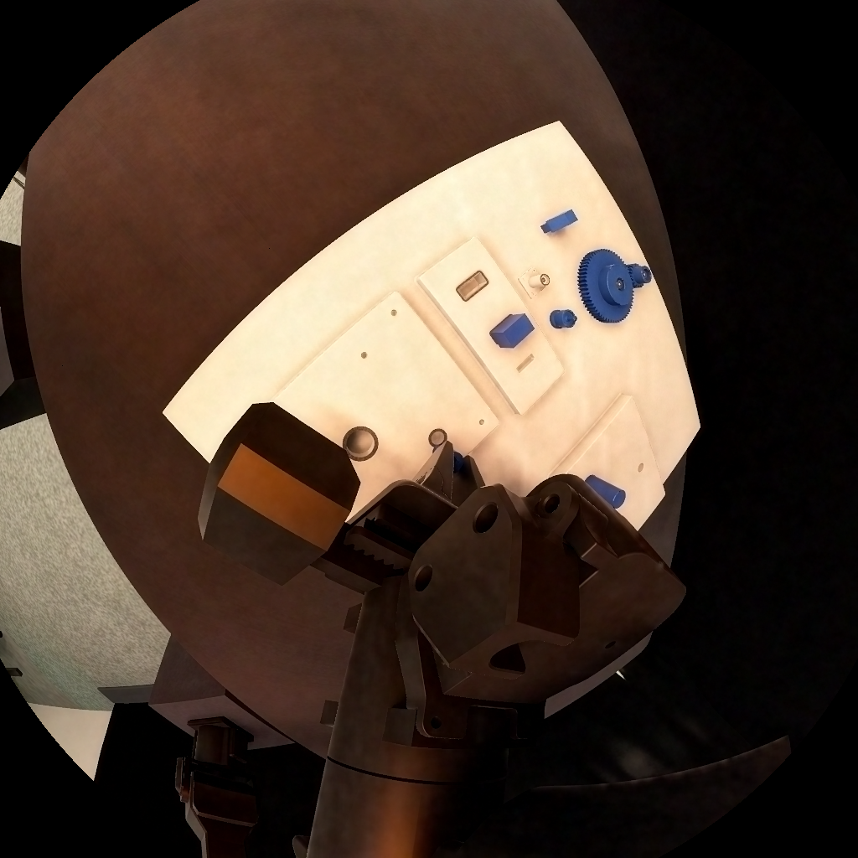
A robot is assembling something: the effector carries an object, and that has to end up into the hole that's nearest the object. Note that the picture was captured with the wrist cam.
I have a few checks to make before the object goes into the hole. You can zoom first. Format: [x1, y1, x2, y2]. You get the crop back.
[410, 410, 510, 510]
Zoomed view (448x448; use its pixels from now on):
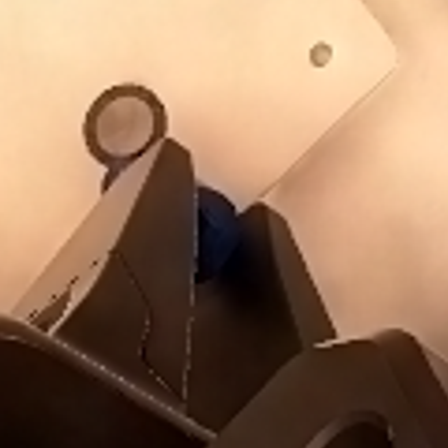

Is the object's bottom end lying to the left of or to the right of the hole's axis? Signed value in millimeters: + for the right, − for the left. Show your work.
Leading end at [128, 185], hole at [125, 126]
Gap along the axis ≈ 4.0 mm
Pushed straight in, it lands at [119, 176]
Its miss has a component of 6.2 px to the left
Scale that way ≈ 6.64 px/mm
Offset = 6.2 / 6.64 = 0.9 mm
Final answer: -0.9

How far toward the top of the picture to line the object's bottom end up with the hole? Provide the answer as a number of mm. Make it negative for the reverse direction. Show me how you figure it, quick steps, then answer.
Leading end at [128, 185], hole at [125, 126]
Gap along the axis ≈ 4.0 mm
Pushed straight in, it lands at [119, 176]
Its miss has a component of 49.3 px toward the bottom of the picture
Scale that way ≈ 6.69 px/mm
Offset = 49.3 / 6.69 = 7.4 mm
Final answer: 7.4

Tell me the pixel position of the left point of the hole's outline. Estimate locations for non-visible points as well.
[95, 129]

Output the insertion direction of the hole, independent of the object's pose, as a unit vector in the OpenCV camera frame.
[-0.30, -0.23, 0.93]

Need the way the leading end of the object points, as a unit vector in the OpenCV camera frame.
[-0.26, -0.18, 0.95]

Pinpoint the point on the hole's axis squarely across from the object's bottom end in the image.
[134, 134]
